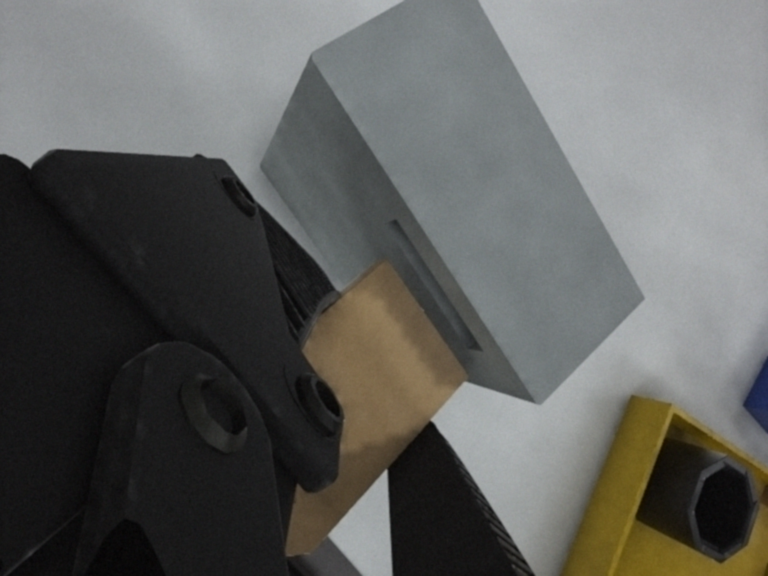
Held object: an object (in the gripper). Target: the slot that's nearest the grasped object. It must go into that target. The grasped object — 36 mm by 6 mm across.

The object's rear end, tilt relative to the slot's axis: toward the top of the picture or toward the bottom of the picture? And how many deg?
3.7° down

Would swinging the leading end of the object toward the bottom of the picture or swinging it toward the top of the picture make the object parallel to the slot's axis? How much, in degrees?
3.7° down
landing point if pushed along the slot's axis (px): (438, 306)
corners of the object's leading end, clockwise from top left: (375, 261), (387, 257), (470, 376), (455, 374)

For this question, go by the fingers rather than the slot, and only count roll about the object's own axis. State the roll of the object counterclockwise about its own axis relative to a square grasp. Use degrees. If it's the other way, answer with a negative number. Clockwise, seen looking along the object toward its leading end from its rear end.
+0.1
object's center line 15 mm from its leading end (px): (380, 361)

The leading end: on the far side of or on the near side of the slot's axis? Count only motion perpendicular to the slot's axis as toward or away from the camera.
far side
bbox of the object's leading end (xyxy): [375, 257, 470, 376]
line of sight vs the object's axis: 64.8°
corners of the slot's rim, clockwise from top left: (384, 223), (396, 219), (484, 351), (467, 348)
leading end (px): (423, 319)

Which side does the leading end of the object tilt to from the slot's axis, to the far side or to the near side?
far side

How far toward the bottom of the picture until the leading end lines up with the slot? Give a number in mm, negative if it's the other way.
-4

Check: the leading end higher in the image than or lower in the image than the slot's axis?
lower
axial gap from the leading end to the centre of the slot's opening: 5 mm
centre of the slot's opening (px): (434, 288)

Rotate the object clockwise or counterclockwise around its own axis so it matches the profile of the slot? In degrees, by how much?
1.6° counterclockwise

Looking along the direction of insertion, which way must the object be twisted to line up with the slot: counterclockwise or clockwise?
counterclockwise
